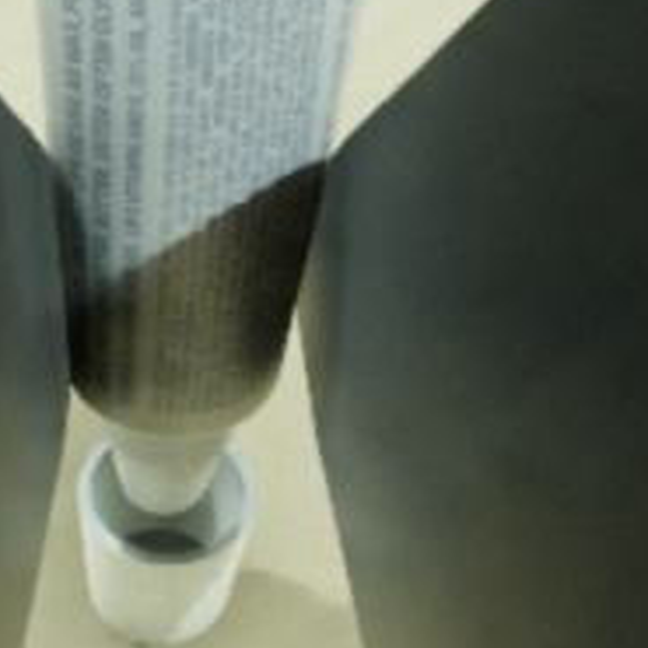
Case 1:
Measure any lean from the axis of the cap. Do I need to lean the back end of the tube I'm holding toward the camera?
Yes.
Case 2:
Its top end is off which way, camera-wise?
Away from the camera.
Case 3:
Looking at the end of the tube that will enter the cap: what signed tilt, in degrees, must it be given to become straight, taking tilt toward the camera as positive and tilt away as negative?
-4.3°
